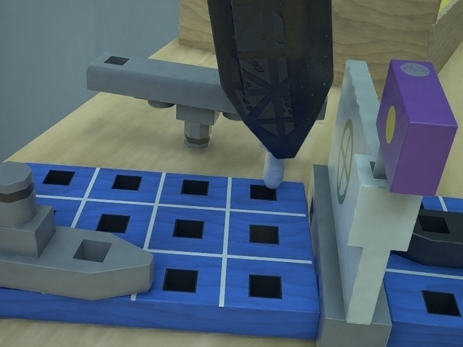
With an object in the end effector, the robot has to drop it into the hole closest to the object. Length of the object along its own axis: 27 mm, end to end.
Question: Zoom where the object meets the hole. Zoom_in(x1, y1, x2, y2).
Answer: zoom_in(210, 130, 310, 230)
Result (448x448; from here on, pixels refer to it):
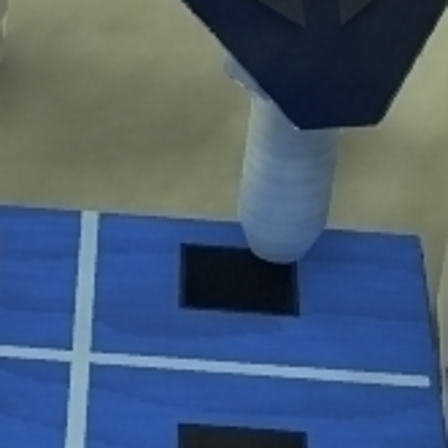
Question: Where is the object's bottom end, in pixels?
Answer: (277, 247)
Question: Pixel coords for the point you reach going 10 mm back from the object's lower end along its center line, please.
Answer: (294, 133)
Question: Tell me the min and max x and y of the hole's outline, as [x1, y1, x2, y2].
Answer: [184, 245, 294, 314]
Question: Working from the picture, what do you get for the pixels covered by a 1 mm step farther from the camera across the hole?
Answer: 7.6
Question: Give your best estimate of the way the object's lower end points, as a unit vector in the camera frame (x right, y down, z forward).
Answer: [-0.08, 0.81, 0.59]
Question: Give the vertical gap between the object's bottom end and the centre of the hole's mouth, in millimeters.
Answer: 3.0 mm
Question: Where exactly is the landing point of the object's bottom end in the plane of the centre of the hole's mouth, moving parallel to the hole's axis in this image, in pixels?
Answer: (273, 283)
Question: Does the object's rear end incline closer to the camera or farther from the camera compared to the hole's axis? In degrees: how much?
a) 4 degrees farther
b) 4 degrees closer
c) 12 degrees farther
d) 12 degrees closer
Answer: b
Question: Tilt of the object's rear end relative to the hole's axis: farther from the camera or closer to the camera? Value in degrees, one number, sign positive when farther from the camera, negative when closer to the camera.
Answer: -4
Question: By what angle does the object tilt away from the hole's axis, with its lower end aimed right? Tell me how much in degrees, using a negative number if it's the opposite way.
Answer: -1
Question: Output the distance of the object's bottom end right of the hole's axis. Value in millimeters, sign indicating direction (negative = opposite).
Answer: 2.5
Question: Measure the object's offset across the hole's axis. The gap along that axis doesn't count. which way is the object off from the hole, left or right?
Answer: right
